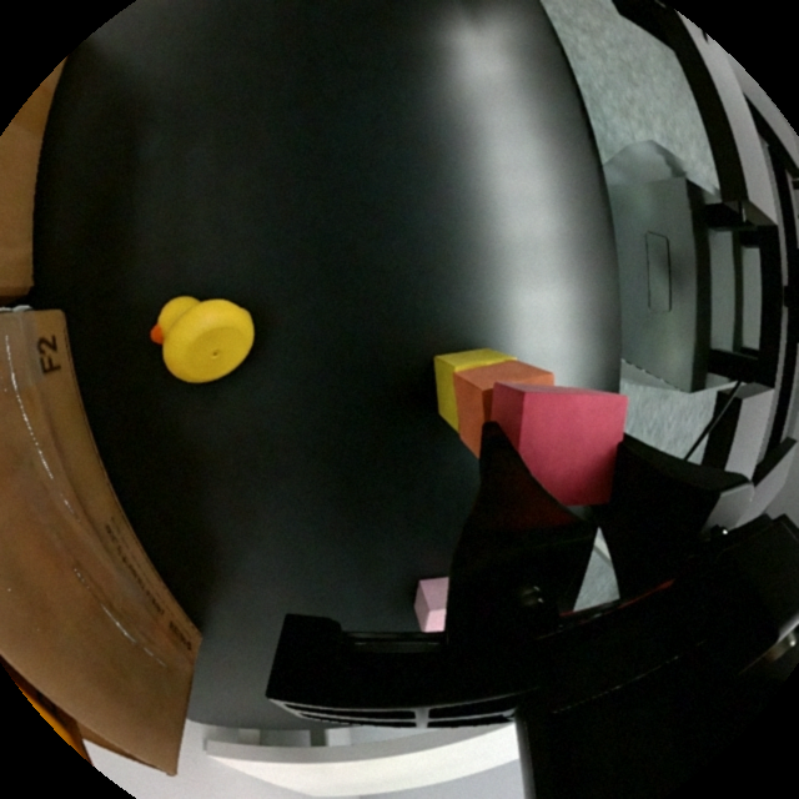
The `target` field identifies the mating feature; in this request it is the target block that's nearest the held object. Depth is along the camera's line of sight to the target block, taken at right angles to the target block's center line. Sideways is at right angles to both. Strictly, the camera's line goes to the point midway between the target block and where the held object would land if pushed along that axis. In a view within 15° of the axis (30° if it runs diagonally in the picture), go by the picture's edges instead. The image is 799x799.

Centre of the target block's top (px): (522, 422)
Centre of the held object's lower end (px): (533, 428)
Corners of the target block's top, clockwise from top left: (480, 389), (555, 372), (556, 448), (487, 471)
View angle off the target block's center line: 37 degrees
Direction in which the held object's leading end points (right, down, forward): [0.03, -0.13, 0.99]
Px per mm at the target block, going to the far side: 1.9
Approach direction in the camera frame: [-0.18, -0.27, 0.95]
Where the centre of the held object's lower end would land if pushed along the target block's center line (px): (523, 422)
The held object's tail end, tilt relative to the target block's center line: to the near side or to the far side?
Near side
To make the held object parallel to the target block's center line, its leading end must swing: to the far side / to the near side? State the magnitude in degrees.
15 degrees to the near side
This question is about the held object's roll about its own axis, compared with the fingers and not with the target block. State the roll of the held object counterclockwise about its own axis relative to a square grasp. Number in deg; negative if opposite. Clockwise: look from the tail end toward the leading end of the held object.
-6
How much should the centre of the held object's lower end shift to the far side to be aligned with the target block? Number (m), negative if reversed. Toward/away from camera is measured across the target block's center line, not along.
0.000
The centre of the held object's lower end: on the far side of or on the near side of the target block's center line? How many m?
0.000 m
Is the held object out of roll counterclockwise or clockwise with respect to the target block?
Clockwise
